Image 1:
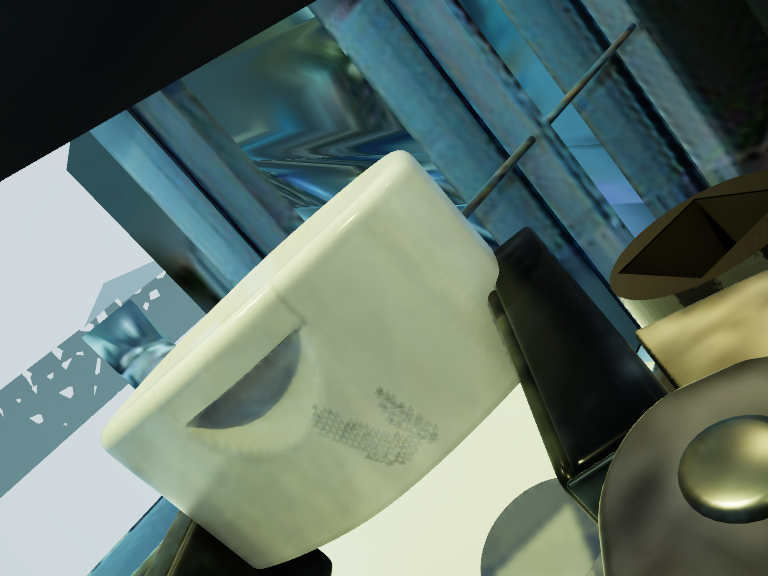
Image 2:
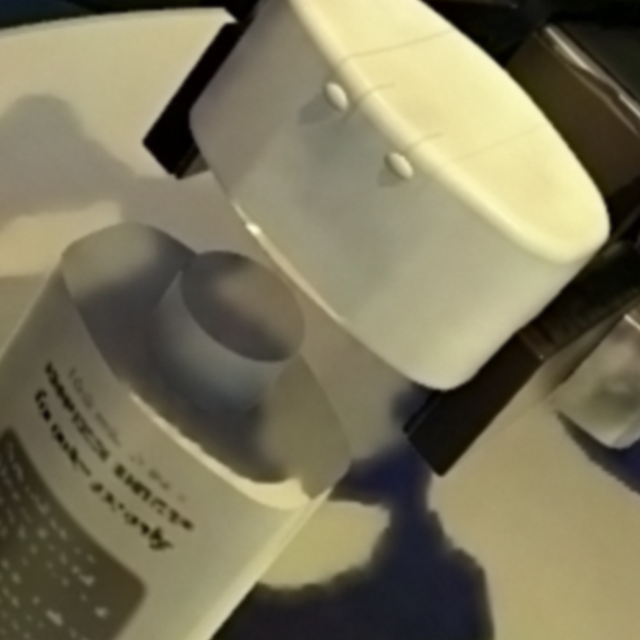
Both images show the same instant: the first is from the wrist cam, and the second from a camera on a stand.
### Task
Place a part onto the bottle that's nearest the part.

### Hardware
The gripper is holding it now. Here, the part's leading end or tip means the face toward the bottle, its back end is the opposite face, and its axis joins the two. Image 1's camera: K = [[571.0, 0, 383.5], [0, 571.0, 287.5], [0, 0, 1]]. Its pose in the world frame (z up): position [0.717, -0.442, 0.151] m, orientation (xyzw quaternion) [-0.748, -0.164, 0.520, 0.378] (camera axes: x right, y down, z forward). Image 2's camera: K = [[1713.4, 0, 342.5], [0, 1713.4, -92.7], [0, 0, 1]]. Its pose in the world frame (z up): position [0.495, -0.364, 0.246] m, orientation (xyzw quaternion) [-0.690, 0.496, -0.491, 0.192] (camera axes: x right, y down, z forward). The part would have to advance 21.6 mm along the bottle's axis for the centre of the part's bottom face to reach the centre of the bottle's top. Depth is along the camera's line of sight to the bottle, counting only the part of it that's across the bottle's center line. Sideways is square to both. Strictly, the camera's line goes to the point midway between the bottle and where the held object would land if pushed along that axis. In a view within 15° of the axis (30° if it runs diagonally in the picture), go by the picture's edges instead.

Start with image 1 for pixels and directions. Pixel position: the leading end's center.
(386, 423)
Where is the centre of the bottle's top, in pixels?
(539, 536)
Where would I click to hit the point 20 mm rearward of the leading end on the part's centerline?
(267, 309)
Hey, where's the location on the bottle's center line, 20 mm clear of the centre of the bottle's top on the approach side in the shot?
(432, 420)
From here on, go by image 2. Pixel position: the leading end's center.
(342, 230)
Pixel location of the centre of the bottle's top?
(243, 303)
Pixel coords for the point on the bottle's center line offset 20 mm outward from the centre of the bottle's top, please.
(319, 197)
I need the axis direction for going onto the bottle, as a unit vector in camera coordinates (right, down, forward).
[-0.49, 0.75, 0.44]
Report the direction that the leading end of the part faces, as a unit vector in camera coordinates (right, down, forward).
[-0.54, 0.74, 0.39]
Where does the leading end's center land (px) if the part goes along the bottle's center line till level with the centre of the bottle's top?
(257, 346)
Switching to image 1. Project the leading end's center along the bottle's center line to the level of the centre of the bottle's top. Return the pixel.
(497, 541)
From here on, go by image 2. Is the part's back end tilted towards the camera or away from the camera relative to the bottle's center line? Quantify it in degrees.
Away, 4 degrees
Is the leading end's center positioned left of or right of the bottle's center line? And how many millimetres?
Right, 4.5 mm
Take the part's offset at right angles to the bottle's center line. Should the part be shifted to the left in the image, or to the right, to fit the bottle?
It should be shifted to the left.
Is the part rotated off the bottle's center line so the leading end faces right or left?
Left
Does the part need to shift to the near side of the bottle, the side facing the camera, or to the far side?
far
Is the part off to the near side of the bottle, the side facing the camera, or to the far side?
near
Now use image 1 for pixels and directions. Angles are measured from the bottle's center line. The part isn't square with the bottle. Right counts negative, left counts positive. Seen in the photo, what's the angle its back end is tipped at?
3°
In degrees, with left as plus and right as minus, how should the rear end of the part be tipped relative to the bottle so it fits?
-3°
